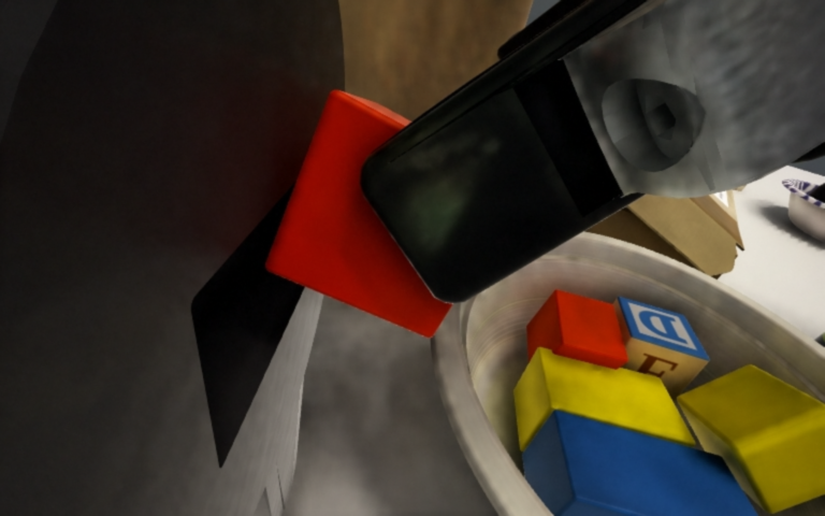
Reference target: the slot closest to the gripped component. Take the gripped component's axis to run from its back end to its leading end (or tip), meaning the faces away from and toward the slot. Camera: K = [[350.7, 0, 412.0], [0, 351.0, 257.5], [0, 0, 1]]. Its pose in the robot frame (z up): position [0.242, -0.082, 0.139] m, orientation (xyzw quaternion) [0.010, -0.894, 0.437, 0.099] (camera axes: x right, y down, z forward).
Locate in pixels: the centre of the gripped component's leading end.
(335, 159)
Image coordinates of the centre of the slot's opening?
(290, 260)
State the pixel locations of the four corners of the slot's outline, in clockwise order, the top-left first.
(330, 141), (323, 246), (220, 471), (189, 302)
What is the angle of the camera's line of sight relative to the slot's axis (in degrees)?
76 deg
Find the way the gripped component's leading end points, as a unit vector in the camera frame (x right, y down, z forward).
[-0.89, -0.41, -0.18]
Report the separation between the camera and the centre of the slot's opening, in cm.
7.1 cm
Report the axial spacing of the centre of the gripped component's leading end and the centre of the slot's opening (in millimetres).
4.1 mm
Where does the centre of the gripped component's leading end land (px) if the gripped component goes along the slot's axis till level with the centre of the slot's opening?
(315, 156)
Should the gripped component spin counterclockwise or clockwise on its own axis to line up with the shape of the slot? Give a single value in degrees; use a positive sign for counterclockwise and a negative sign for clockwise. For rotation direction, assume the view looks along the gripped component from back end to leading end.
9
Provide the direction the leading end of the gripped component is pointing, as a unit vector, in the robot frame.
[0.95, -0.17, 0.26]
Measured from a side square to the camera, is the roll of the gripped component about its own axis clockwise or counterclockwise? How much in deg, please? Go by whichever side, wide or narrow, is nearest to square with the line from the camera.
counterclockwise, 11 deg
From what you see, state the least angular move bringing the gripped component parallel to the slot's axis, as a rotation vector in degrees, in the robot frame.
[2, 15, 4]
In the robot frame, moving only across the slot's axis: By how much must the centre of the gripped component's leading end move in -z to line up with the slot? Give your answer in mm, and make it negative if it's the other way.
13.9
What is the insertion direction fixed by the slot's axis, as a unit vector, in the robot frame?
[0.99, -0.10, 0.00]
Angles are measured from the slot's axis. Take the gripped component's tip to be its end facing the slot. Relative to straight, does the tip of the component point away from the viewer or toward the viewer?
toward
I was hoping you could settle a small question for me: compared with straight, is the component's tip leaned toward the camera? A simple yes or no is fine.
Yes
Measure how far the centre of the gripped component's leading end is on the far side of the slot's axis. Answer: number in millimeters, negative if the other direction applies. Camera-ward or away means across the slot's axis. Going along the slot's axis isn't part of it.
7.8
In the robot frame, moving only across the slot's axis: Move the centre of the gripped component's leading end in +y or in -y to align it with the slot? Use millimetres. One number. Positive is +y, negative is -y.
17.6
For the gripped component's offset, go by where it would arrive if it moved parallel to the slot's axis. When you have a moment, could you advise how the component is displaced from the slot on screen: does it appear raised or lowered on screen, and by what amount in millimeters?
Raised, 21.1 mm
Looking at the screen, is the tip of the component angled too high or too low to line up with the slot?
Too high
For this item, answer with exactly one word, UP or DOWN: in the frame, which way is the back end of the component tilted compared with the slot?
DOWN
